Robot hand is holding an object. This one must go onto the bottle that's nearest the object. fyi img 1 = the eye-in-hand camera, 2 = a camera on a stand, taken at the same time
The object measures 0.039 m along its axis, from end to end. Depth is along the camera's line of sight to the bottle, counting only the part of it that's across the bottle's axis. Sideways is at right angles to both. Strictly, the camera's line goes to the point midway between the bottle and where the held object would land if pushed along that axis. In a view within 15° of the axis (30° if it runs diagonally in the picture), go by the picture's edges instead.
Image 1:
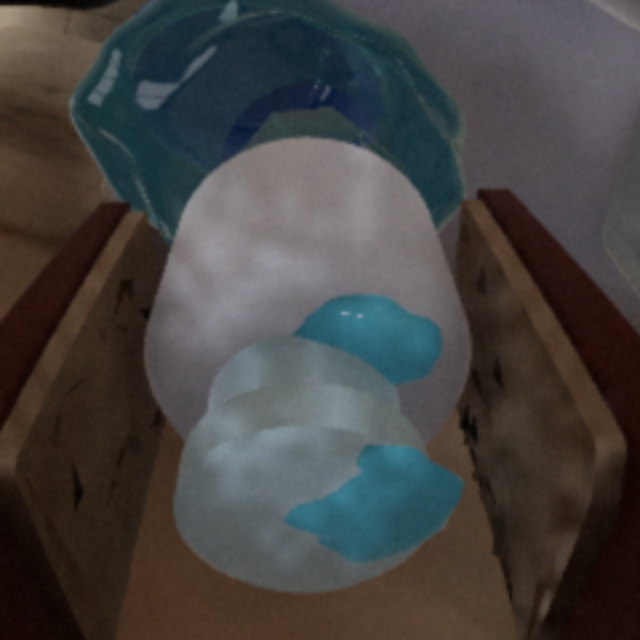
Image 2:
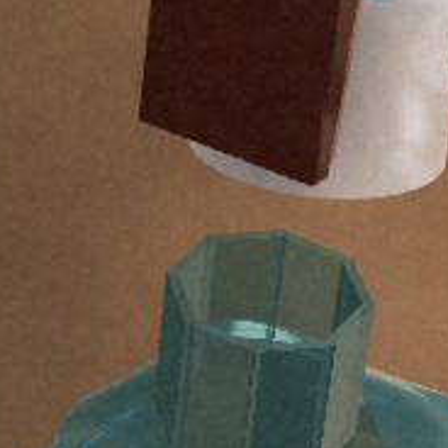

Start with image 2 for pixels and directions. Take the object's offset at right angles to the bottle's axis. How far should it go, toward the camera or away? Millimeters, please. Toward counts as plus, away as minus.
+5.8 mm
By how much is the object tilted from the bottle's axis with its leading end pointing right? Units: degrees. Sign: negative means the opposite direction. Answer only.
1
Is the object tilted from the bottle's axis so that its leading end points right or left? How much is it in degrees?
right, 1°
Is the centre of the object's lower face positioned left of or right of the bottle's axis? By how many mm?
right, 3.5 mm
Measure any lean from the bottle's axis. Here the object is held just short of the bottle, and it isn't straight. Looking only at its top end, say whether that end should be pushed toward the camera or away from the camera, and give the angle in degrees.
Toward the camera, 12°
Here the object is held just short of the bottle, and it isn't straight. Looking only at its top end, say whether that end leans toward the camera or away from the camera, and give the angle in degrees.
Away from the camera, 12°
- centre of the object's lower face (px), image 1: [306, 262]
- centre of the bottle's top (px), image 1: [331, 214]
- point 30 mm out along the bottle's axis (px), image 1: [392, 305]
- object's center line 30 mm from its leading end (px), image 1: [309, 447]
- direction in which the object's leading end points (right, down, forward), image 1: [-0.03, -0.60, 0.80]
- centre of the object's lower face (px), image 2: [317, 147]
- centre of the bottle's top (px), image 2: [270, 289]
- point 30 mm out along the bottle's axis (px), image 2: [296, 82]
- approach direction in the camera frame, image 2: [-0.13, 0.76, 0.63]
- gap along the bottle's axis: 17.6 mm
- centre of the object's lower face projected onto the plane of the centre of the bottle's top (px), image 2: [302, 265]
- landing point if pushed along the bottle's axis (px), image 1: [284, 216]
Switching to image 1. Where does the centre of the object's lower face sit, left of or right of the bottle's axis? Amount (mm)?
left, 5.9 mm
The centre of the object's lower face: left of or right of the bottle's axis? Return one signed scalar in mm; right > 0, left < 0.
-5.9
